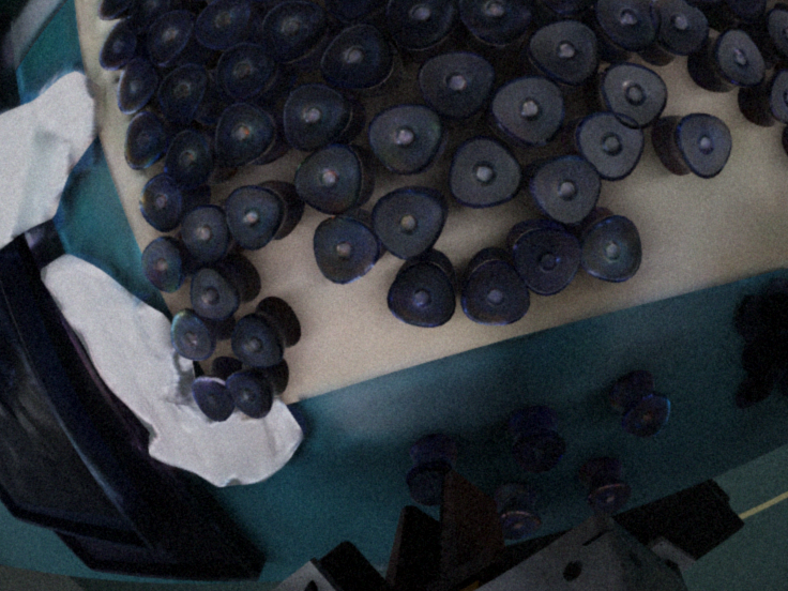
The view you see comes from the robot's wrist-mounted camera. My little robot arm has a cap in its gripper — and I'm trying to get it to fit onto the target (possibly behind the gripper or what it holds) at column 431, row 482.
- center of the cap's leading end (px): (431, 488)
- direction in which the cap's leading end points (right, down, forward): [0.01, -0.38, 0.92]
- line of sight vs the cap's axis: 39.8°
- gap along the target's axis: 4.7 mm
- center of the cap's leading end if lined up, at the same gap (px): (431, 489)
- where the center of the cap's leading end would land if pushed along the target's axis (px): (432, 481)
